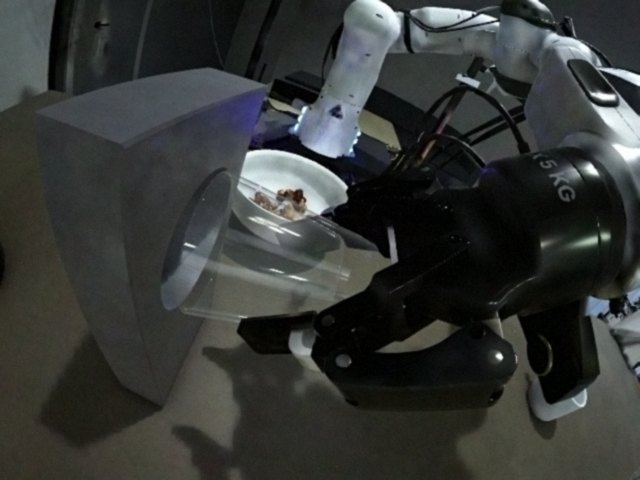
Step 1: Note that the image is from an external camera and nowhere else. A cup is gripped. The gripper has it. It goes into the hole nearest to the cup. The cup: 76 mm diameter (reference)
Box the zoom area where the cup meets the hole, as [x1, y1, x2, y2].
[130, 90, 480, 440]
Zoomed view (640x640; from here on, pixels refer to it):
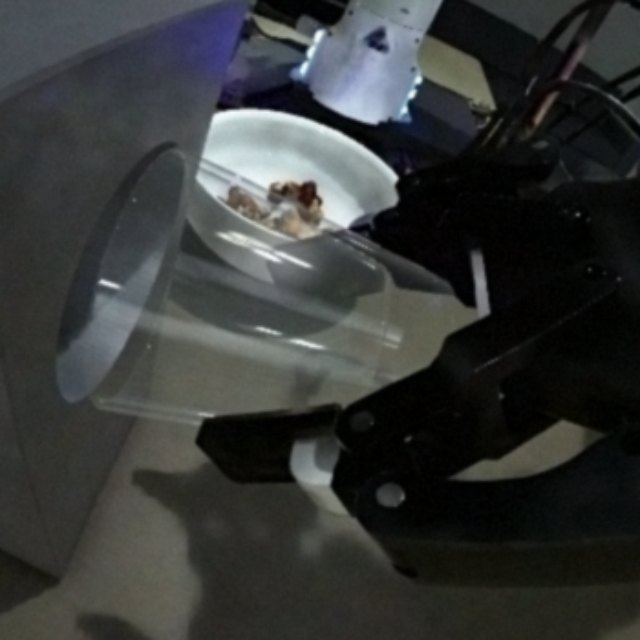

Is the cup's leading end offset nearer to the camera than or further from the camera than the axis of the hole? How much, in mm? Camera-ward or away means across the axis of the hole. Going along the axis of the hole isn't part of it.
further, 0.6 mm

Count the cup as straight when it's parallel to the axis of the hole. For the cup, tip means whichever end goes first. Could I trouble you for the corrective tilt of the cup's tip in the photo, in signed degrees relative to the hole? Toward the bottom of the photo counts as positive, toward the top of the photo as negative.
-5°

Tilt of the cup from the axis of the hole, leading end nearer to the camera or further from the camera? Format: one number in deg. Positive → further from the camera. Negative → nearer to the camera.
1

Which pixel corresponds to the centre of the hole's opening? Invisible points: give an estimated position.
(126, 273)

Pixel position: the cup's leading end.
(142, 278)

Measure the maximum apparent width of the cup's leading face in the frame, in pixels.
274 px

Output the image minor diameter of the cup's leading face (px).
72 px

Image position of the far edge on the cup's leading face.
(167, 289)

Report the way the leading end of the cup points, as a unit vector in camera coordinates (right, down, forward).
[-0.95, -0.29, -0.12]

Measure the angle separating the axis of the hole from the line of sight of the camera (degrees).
74°

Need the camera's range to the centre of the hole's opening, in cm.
14.8 cm

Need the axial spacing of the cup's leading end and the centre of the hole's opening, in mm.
4.8 mm

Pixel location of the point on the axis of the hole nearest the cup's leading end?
(141, 280)

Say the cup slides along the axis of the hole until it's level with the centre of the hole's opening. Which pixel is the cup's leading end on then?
(127, 272)

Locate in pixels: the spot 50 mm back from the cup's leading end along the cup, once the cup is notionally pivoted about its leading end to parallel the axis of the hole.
(305, 346)
